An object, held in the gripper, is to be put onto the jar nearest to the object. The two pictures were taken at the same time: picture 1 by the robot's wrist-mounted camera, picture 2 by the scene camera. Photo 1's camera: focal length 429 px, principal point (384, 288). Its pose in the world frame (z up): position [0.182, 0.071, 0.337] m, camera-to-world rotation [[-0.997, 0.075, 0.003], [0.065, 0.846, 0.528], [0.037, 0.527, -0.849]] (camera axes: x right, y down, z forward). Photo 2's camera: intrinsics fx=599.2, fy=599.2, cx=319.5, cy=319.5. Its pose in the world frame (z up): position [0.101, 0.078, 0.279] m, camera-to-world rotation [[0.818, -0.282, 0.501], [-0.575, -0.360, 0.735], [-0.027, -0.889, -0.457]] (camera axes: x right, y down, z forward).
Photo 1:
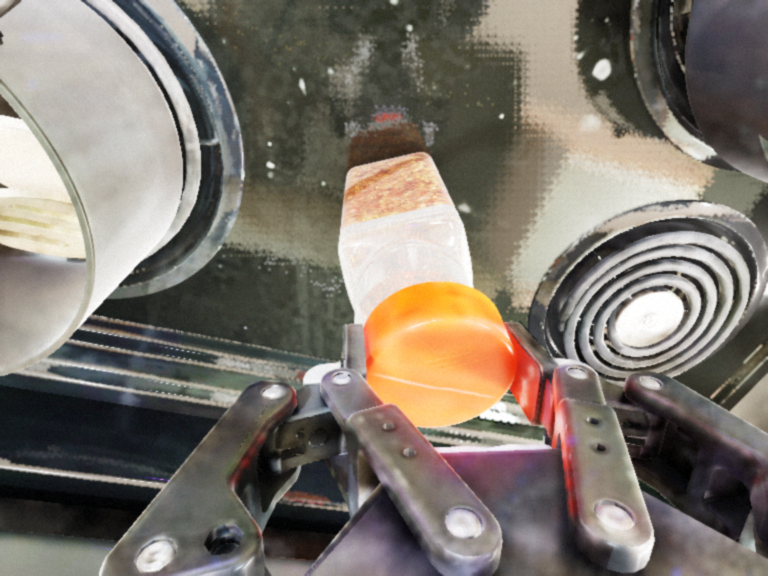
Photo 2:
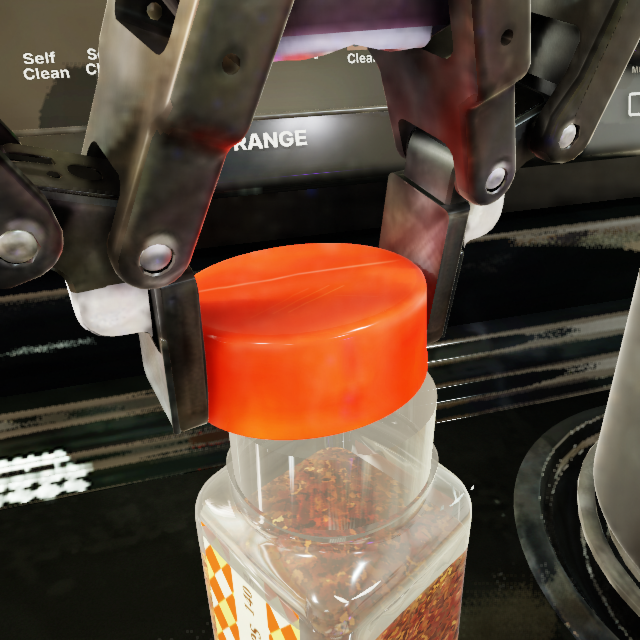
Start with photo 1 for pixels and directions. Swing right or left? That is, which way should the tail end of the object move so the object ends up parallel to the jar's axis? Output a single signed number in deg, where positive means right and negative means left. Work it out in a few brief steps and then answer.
Leading end at (431, 338)
20 mm back along its center line: (439, 376)
If it were straight, that would be at (438, 373)
The difference has a component of 0.8 px right
At about 2.83 px/mm, that's 0.8 / 2.83 = 0.3 mm
Its tail end leans asin(0.3 / 20) = 1° that way, so its leading end points left
Answer: -1

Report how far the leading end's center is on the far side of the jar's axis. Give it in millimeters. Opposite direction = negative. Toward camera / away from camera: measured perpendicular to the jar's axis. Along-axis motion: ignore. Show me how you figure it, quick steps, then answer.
Photo 1: leading end at (431, 338), jar at (416, 325)
Photo 2: leading end at (306, 369), jar at (330, 388)
Let g be the gap along the axis, d the offset away from photo 1's camera, and s the offset to the right in photo 1
s ≈ 4.7 mm
In photo 1 it looks 6.1 mm out along the axis: 0.61 g + 0.8 d - 0.02 s = 6.1
In photo 2 it looks 4.6 mm out along the axis: 0.83 g + 0.41 d - 0.38 s = 4.6
Solving: g = 6.2 mm, d = 3.0 mm
Answer: 3.0

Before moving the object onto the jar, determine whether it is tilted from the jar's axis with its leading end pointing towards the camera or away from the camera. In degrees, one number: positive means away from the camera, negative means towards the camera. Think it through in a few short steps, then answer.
If it were straight, the object would be seen about 39° from end-on
It's seen about 43° from end-on
Its tail end leans 43 - 39 = 4° away from the camera, so its leading end points towards the camera
Answer: -4

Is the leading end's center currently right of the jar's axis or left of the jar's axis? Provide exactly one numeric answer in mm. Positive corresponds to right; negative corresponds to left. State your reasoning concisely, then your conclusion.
Leading end at (431, 338), jar at (416, 325)
Gap along the axis ≈ 6.1 mm
Pushed straight on, it lands at (429, 329)
Its miss has a component of 11.6 px right
Scale that way ≈ 2.48 px/mm
Offset = 11.6 / 2.48 = 4.7 mm
Answer: 4.7
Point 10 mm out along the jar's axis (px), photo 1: (419, 340)
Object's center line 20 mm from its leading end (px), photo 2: (297, 289)
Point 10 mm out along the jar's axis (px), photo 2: (329, 352)
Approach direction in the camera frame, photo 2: [0.03, 0.89, 0.46]
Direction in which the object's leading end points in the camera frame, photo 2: [0.08, 0.90, 0.42]
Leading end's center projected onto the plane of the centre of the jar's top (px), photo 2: (307, 391)

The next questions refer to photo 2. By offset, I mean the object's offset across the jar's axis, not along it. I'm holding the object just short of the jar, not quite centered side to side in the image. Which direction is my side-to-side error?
Leftward.

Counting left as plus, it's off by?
5.6 mm
